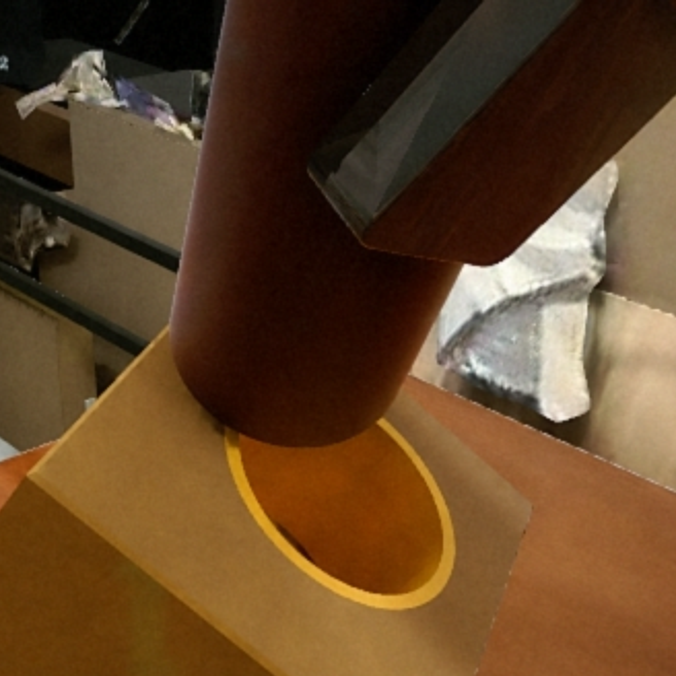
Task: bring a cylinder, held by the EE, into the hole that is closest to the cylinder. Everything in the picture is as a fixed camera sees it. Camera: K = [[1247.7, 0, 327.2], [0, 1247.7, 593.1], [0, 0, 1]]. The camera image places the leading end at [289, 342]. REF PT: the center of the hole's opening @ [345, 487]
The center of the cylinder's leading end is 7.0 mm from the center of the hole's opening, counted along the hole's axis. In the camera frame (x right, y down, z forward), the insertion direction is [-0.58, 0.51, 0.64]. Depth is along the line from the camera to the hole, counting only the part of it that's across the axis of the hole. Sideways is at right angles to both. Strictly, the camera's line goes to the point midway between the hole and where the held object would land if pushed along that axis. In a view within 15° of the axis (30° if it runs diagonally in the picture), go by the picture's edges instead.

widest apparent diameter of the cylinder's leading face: 241 px
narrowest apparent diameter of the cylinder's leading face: 200 px
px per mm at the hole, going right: 8.6
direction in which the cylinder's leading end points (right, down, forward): [-0.22, 0.37, 0.90]
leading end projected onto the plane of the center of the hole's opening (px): [255, 380]

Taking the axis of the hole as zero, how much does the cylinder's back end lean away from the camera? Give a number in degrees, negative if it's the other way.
-25.0

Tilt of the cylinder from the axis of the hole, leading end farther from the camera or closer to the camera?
farther

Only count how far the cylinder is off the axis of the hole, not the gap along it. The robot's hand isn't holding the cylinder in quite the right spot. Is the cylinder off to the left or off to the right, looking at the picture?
It's off to the left.

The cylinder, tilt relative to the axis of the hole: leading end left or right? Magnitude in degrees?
right, 10.8°

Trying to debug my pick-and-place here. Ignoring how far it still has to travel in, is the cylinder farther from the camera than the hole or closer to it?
Farther

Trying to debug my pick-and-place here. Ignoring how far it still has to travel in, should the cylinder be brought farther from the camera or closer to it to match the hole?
Closer
